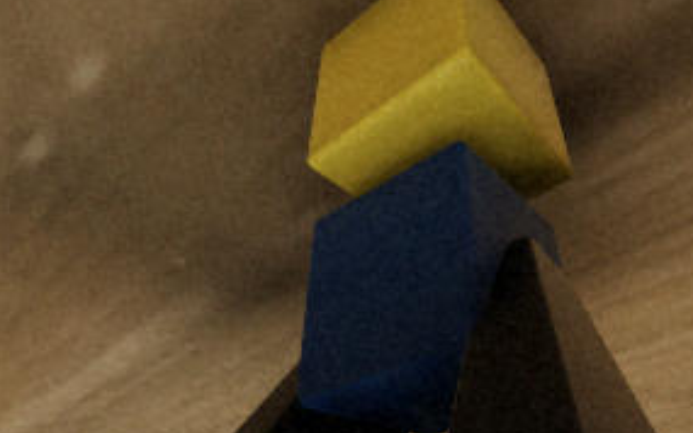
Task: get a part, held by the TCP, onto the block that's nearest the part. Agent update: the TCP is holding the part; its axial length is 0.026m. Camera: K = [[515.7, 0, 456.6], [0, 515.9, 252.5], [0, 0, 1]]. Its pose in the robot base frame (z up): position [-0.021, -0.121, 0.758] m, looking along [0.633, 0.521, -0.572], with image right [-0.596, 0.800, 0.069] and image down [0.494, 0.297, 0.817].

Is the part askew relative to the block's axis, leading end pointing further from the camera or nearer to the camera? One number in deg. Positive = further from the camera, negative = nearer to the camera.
-3
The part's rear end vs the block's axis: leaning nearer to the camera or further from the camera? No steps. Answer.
further
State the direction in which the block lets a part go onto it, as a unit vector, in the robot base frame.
[0.00, 0.00, -1.00]
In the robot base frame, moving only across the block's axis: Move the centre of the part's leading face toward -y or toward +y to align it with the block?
-y
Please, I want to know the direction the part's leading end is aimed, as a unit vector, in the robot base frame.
[-0.04, -0.02, -1.00]
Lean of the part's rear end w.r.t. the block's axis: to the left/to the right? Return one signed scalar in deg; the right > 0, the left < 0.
0
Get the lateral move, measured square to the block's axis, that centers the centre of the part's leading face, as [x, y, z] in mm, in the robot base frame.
[-5.3, -2.1, 0.0]
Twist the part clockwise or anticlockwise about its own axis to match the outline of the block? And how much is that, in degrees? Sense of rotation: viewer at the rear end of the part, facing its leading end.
0°
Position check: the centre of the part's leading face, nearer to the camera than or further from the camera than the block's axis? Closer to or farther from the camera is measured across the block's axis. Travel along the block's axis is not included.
further
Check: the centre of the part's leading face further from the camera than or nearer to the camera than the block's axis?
further
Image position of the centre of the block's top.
(445, 173)
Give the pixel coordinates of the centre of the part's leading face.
(437, 223)
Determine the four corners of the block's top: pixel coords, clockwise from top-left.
(302, 165), (468, 48), (578, 180), (431, 253)
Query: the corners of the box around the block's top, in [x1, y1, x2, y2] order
[302, 48, 578, 253]
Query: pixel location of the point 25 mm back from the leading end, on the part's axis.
(446, 396)
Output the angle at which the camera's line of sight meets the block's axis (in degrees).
46°
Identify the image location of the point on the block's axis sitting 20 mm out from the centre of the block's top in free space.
(455, 297)
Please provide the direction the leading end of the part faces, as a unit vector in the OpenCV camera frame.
[-0.06, -0.84, 0.53]
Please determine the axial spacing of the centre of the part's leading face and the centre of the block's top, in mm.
4 mm
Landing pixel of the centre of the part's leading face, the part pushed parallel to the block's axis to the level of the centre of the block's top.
(436, 199)
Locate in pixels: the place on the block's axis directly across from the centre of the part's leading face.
(447, 197)
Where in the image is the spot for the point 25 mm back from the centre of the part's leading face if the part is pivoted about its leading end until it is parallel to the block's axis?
(447, 393)
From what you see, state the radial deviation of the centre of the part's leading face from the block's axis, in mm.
6 mm
